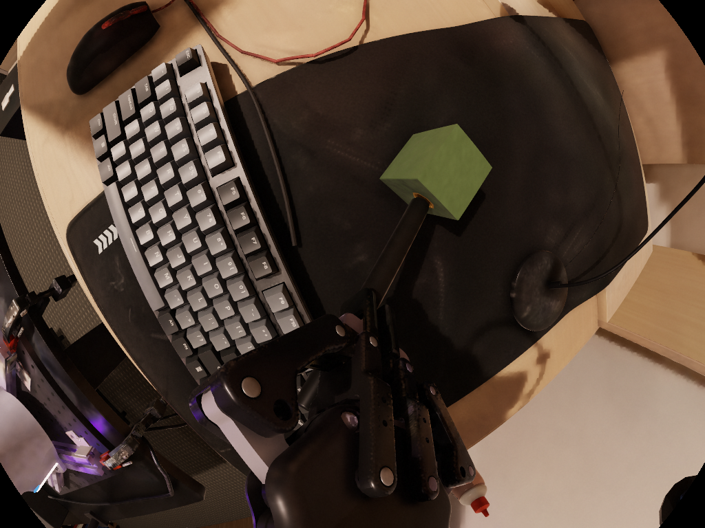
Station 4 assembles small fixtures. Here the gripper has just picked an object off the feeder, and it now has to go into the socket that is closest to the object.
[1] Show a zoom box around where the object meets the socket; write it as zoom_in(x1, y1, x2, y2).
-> zoom_in(370, 180, 470, 280)
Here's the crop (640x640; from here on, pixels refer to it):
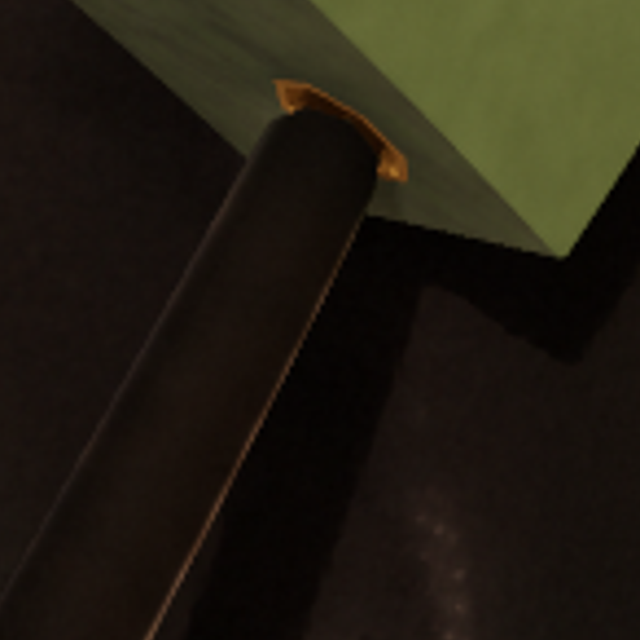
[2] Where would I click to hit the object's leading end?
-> (326, 148)
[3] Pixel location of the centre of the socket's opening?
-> (341, 131)
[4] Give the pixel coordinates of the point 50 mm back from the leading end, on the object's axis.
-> (150, 482)
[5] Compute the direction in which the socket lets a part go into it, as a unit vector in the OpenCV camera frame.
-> [0.59, -0.81, -0.05]
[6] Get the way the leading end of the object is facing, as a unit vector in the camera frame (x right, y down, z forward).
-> [0.48, -0.78, 0.39]
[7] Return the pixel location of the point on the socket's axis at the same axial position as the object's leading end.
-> (324, 155)
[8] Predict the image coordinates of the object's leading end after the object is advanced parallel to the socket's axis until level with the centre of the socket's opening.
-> (344, 124)
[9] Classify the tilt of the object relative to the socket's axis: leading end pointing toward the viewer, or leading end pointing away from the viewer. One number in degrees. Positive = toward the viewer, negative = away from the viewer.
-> -25.6
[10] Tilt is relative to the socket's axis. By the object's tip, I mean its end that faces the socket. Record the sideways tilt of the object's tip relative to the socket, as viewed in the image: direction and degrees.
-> Left, 5.8°
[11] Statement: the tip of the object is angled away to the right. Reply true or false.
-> false
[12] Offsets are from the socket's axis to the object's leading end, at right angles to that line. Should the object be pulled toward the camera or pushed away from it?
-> pushed
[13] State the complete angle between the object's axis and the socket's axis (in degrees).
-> 26.2°
